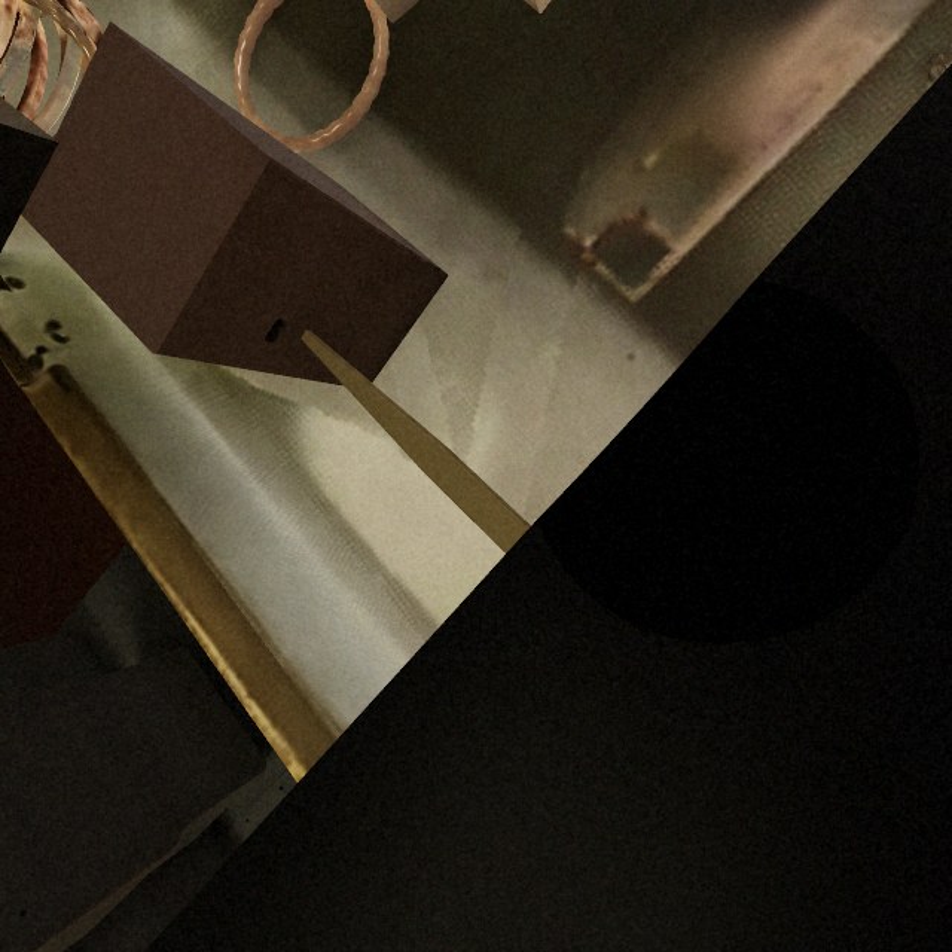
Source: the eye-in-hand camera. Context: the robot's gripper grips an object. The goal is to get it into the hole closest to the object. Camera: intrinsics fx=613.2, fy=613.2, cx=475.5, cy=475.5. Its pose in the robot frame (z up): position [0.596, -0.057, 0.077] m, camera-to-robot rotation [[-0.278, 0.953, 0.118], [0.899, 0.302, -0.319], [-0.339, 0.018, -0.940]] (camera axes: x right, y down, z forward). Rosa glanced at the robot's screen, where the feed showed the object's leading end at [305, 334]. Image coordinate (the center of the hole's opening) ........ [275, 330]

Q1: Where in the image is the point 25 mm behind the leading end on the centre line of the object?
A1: [381, 407]
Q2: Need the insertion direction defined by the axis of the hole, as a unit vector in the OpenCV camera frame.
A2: [-0.71, -0.66, 0.24]
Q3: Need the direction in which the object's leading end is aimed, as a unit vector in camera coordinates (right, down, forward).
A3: [-0.71, -0.67, 0.23]
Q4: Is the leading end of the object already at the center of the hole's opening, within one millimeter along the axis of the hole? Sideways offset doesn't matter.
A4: No
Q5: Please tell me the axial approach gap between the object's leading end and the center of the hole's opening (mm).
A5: 8
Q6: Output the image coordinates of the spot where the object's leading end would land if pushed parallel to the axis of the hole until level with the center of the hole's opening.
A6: [282, 312]
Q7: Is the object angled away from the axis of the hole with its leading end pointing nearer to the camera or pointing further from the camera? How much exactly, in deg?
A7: 0.9° nearer
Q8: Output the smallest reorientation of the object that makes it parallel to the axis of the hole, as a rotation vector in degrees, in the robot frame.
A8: [1, 0, 1]
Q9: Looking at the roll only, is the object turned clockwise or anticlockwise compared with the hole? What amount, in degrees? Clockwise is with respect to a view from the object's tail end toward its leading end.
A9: 1.5° anticlockwise
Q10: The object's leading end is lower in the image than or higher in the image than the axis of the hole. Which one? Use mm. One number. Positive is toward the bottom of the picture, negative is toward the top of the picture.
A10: -4
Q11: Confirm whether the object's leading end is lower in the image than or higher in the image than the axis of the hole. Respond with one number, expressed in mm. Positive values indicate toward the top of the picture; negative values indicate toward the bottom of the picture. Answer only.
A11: 4
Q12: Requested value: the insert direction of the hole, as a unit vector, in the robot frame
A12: [-0.41, -0.91, 0.00]
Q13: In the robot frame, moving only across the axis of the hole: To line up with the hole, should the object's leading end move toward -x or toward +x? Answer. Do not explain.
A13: +x
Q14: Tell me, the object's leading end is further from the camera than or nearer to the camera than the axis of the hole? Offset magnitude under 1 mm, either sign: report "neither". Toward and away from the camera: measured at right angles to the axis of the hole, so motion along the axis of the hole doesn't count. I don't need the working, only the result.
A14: Nearer
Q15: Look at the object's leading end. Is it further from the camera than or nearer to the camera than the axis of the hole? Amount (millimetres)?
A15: 3 mm nearer
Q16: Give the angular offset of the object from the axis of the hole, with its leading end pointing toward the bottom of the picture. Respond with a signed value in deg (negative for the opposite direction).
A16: -0.5
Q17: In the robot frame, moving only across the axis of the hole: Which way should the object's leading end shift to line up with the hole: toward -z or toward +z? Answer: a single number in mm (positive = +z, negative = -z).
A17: -2
